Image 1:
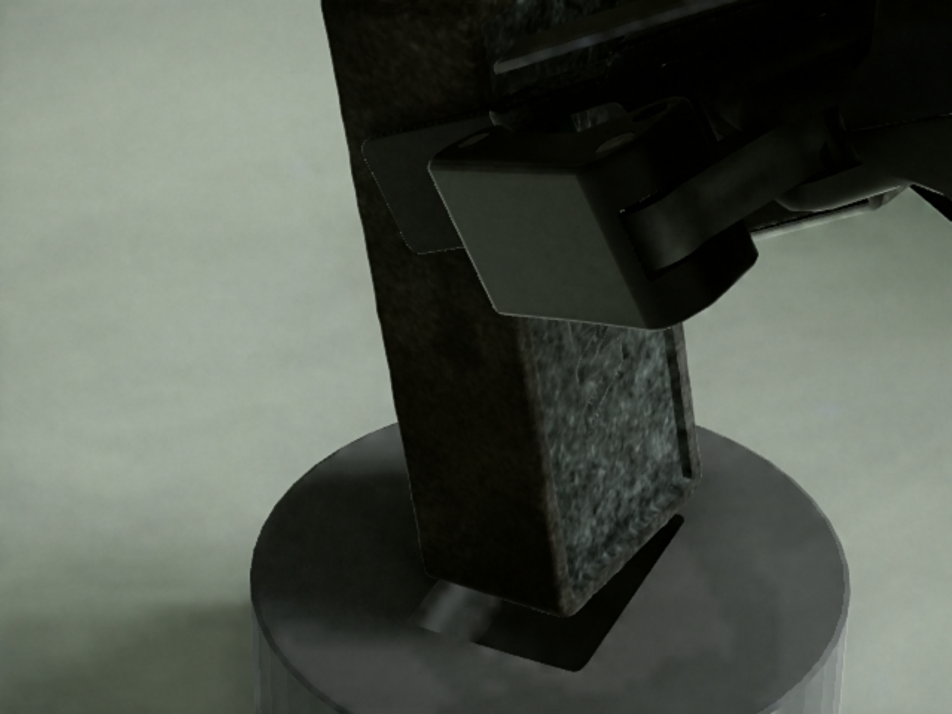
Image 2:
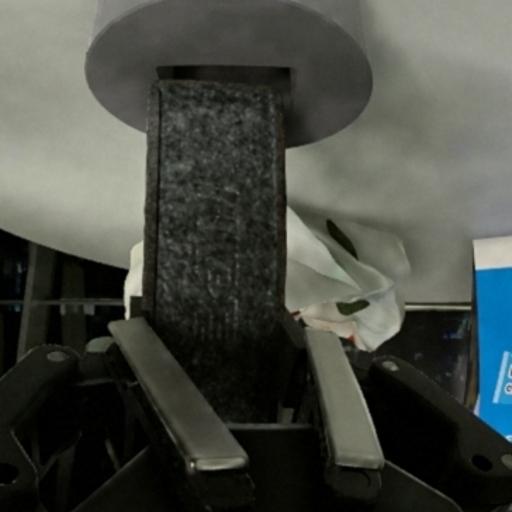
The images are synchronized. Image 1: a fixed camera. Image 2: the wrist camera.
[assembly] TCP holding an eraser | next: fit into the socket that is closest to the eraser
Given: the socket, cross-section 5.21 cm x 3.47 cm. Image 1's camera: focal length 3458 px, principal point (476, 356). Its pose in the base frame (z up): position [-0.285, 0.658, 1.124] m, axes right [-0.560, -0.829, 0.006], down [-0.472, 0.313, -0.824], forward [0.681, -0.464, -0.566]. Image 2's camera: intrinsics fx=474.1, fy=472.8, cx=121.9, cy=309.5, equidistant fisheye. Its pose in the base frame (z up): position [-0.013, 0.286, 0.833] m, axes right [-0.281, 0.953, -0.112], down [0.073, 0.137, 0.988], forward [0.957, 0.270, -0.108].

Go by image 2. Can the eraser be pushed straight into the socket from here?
No. Swing the eraser's tail end 3° left and 8° to the near side, pivoting on its leading end. Twist it 11° counterclockwise, as seen from its tail end. Move the eraser 6.2 mm right. Then guide it straight in.
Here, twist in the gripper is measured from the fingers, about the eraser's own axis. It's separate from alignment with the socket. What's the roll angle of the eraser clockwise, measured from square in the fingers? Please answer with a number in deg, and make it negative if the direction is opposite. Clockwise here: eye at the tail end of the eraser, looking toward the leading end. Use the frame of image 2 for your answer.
-5
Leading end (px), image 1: (567, 535)
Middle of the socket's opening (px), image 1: (549, 568)
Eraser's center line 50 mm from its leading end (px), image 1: (532, 312)
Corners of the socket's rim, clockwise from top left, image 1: (522, 470), (688, 516), (579, 674), (405, 622)
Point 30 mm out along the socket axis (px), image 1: (552, 438)
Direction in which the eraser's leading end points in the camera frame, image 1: [0.14, 0.83, 0.54]
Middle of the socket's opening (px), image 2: (228, 91)
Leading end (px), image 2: (212, 97)
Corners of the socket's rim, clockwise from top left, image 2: (154, 65), (298, 67), (292, 116), (169, 112)
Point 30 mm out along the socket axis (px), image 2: (225, 158)
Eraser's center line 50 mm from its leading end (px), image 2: (212, 222)
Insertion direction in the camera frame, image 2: [0.11, -0.99, 0.11]
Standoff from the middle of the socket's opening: 3.7 mm
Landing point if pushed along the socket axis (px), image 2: (212, 89)
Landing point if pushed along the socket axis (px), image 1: (567, 551)
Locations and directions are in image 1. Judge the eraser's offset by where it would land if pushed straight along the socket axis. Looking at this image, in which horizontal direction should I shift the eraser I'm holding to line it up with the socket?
To the left.
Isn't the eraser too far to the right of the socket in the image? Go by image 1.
Yes
